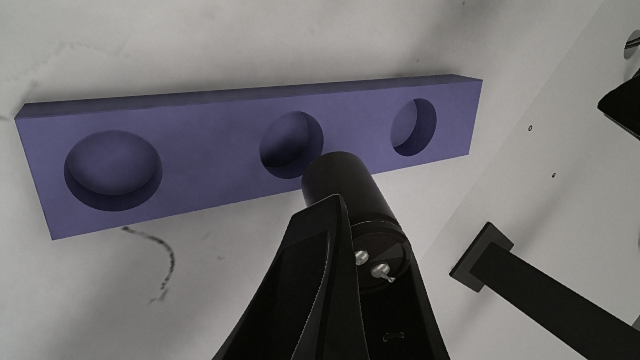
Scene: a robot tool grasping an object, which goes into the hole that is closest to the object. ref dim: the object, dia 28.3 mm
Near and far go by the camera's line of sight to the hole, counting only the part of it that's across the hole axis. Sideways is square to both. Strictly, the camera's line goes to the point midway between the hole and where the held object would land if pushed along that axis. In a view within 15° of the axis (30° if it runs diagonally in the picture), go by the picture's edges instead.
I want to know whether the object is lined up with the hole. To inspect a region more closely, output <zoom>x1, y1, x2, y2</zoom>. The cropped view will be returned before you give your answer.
<zoom>190, 30, 460, 300</zoom>
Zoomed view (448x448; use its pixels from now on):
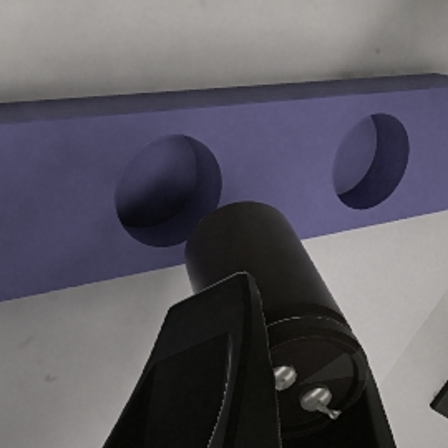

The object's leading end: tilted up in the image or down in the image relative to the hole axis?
up

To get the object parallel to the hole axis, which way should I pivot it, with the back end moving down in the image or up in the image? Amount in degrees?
17.7 degrees up

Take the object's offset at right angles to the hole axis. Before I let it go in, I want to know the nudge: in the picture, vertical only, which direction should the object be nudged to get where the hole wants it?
Up

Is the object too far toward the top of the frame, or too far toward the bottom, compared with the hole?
Too far toward the bottom

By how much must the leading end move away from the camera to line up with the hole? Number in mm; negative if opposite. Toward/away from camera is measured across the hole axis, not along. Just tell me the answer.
-9.7

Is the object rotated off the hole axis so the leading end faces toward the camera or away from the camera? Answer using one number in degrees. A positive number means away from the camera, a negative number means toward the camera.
7.1

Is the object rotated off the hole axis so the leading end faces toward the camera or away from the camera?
away

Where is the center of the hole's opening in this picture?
[170, 192]

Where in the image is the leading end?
[239, 248]

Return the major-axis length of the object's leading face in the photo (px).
113

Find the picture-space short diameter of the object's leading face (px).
91

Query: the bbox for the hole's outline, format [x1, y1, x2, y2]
[114, 134, 221, 247]

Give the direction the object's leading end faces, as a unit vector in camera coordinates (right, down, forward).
[-0.20, -0.54, 0.82]

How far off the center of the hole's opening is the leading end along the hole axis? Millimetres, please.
26.7 mm

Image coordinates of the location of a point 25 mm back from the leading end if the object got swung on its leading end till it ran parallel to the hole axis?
[296, 289]

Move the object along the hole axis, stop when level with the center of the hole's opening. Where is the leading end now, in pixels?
[191, 213]
